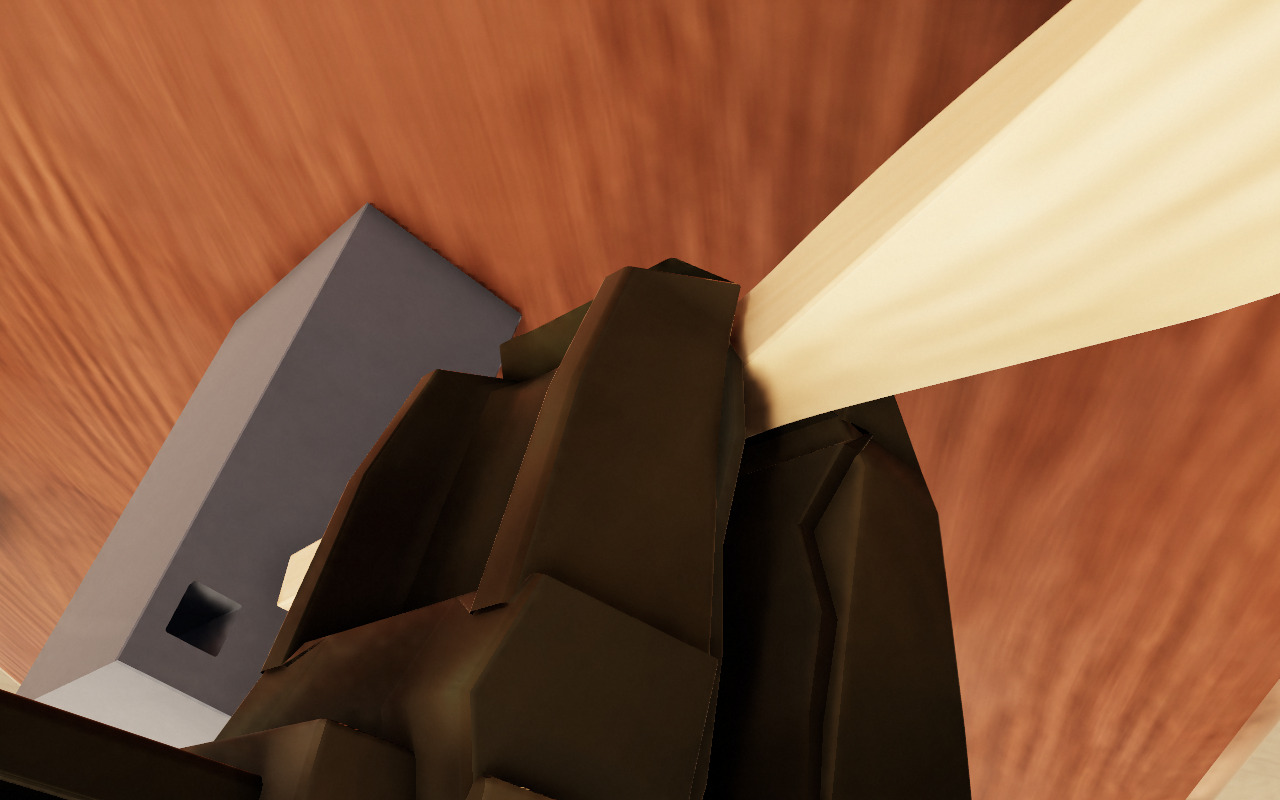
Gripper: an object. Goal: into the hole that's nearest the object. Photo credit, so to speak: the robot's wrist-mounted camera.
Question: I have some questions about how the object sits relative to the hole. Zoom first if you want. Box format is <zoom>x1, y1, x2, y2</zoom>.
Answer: <zoom>90, 450, 390, 750</zoom>
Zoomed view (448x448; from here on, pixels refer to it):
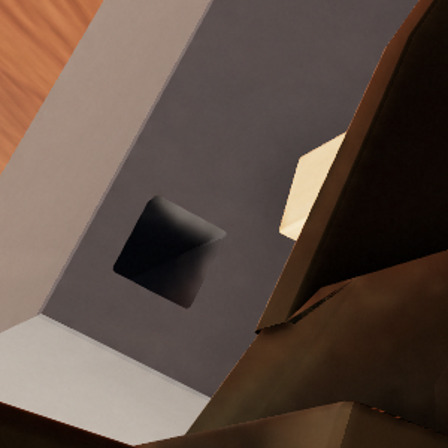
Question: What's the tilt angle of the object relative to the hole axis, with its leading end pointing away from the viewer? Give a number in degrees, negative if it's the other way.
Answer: -2
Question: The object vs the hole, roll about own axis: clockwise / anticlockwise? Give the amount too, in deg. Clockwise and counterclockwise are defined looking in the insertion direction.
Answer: 9° anticlockwise
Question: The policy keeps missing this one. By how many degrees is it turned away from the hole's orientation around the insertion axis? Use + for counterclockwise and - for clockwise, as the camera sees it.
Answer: 9°
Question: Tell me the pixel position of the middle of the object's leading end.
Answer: [327, 210]
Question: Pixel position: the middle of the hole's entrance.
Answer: [170, 251]
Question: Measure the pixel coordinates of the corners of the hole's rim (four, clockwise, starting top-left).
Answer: [153, 192], [228, 232], [188, 310], [111, 270]
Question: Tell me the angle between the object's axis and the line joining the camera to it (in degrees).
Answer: 29
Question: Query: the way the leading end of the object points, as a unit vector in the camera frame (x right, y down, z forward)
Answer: [-0.64, 0.32, 0.70]
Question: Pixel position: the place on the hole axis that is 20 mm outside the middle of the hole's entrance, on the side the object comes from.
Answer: [271, 203]
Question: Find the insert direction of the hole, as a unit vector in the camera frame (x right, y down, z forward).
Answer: [-0.62, 0.30, 0.72]
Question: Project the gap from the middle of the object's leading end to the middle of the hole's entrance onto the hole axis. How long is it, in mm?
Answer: 26.8 mm
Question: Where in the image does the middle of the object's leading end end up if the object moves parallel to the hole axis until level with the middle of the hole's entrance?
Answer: [184, 273]
